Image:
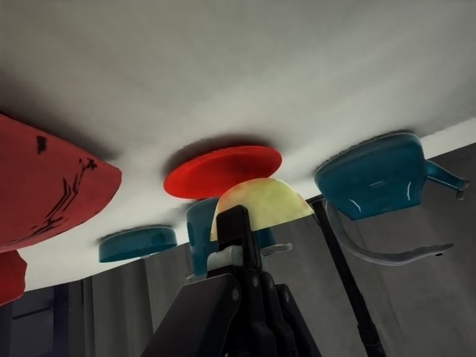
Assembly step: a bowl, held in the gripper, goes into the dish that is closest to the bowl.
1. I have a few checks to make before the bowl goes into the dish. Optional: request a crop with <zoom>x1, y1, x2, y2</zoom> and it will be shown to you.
<zoom>100, 60, 350, 310</zoom>
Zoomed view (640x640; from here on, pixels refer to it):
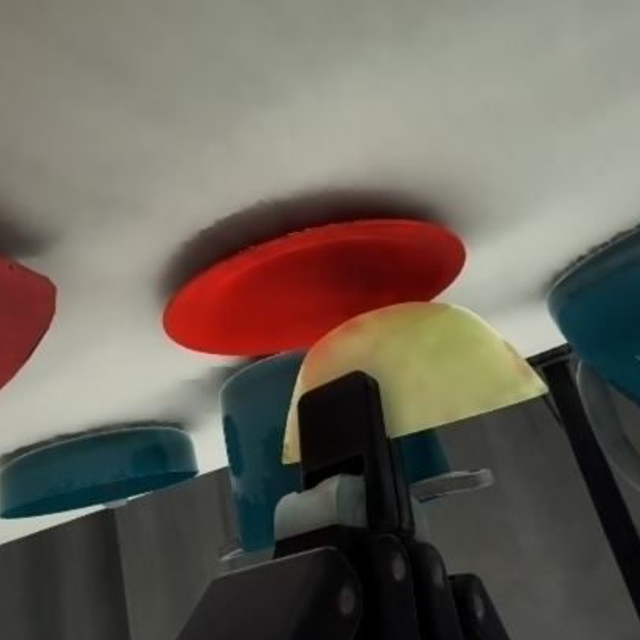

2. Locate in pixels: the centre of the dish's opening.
[316, 302]

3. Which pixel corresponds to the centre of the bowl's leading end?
[381, 316]

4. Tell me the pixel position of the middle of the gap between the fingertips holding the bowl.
[344, 388]

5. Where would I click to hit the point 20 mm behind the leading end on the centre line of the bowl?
[398, 377]

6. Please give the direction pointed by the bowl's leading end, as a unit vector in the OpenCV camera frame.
[-0.26, -0.94, 0.22]

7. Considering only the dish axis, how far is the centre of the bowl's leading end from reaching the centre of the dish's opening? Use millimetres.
11 mm

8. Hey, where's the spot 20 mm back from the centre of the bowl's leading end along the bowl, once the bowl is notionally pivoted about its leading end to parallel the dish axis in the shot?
[399, 376]

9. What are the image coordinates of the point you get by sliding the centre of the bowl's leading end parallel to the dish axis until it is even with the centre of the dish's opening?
[371, 285]

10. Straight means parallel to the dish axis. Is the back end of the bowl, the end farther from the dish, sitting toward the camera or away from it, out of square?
Away from it

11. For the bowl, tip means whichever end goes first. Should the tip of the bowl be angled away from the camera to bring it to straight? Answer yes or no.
yes

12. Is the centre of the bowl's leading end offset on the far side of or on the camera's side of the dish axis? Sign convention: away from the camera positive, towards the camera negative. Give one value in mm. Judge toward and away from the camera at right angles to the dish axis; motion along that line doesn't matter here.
-1

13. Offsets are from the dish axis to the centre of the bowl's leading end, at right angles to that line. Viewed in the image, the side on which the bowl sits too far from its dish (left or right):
Right
